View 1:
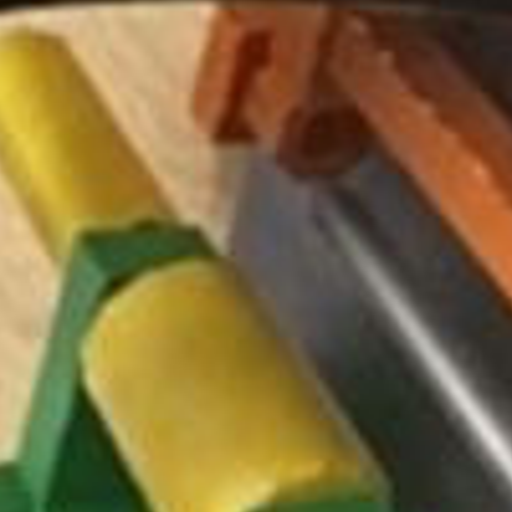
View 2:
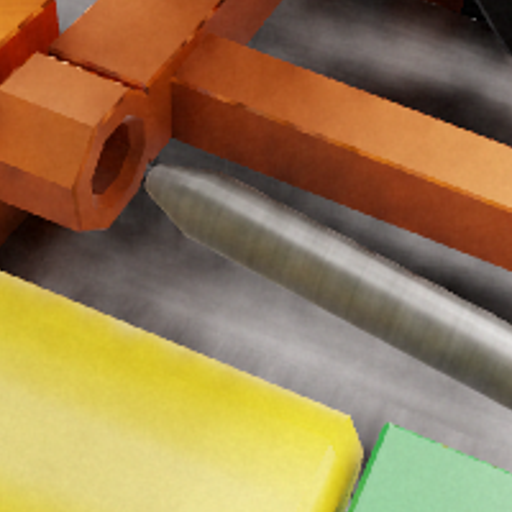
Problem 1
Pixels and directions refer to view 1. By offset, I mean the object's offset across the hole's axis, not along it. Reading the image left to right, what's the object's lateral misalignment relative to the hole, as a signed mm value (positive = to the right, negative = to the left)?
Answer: -4 mm

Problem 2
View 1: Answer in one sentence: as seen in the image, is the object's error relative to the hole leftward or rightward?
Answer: Its error is leftward.

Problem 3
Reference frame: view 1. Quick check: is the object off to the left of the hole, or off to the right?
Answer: It's off to the left.

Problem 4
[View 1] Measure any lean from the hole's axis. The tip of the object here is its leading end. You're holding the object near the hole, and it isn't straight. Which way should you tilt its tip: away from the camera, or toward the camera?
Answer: away

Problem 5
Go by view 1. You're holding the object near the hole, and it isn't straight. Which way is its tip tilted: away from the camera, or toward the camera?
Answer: toward

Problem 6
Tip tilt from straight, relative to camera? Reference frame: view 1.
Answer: 6° toward the camera.
